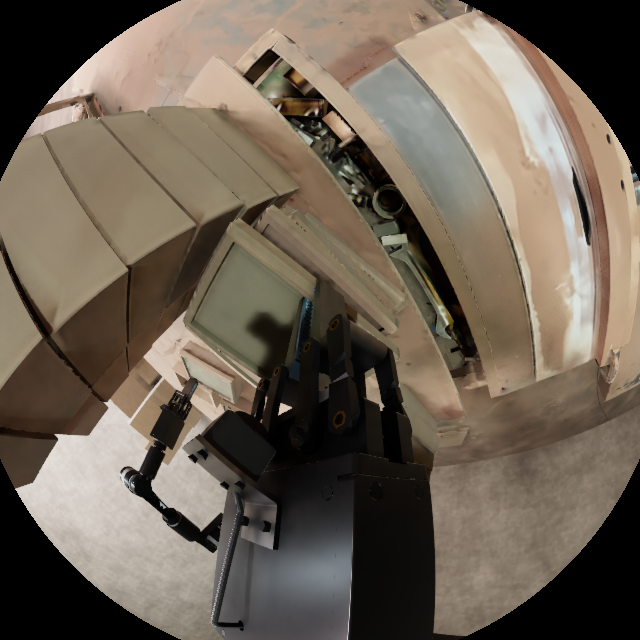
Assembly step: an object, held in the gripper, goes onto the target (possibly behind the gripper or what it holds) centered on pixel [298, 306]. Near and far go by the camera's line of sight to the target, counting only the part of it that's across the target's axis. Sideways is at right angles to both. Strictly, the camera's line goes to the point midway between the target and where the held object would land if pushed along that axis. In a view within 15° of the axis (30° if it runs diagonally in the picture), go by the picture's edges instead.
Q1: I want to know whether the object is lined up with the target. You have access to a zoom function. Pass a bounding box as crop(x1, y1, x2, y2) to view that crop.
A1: crop(130, 90, 470, 430)
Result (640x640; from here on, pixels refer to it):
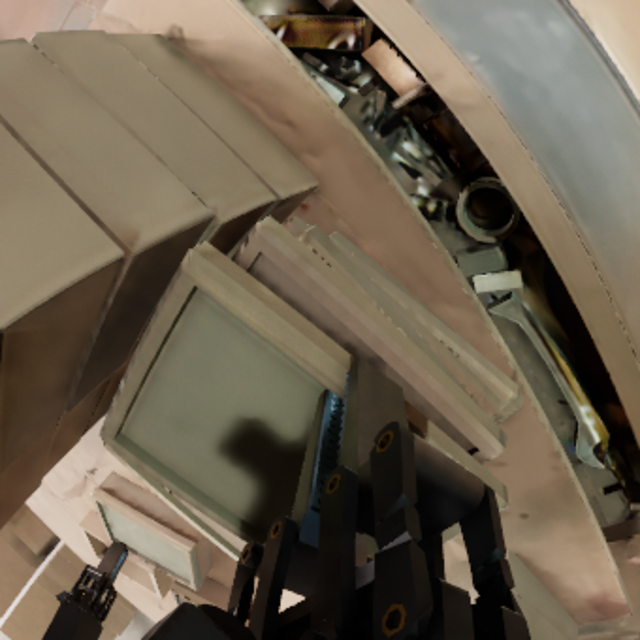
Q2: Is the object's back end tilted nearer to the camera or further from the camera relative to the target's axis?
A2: nearer
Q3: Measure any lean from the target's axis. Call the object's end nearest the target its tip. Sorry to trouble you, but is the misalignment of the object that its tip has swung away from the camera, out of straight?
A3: Yes
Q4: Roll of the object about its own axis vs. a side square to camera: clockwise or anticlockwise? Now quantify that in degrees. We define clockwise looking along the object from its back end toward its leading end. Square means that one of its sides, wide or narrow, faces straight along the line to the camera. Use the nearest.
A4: 16° clockwise
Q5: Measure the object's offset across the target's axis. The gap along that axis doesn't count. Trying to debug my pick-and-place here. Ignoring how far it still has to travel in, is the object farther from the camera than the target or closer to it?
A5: Closer
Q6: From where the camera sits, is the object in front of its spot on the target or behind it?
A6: in front
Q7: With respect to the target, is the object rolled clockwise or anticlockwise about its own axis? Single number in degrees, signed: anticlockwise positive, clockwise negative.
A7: 0
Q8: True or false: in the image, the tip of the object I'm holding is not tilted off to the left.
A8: False
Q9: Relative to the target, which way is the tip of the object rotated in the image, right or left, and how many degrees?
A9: Left, 6 degrees
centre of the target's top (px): (317, 406)
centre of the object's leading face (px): (287, 454)
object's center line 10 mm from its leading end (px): (282, 467)
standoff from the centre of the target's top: 46.2 mm
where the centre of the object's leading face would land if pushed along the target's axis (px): (322, 401)
